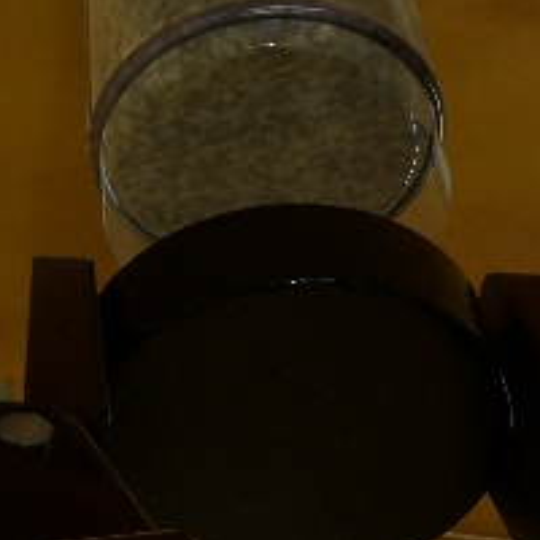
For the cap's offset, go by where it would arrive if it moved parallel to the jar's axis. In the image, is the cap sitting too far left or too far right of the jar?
Left
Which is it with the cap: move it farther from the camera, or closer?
Move it closer to the camera, 4 mm.
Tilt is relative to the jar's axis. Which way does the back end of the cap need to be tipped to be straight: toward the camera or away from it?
The back end needs to be tipped away from the camera.
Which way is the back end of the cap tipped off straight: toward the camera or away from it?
The back end is tipped toward the camera.
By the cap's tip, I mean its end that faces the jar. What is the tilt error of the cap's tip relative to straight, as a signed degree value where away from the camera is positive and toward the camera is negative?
+7°
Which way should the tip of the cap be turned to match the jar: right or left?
Right
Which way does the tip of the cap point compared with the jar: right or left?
Left
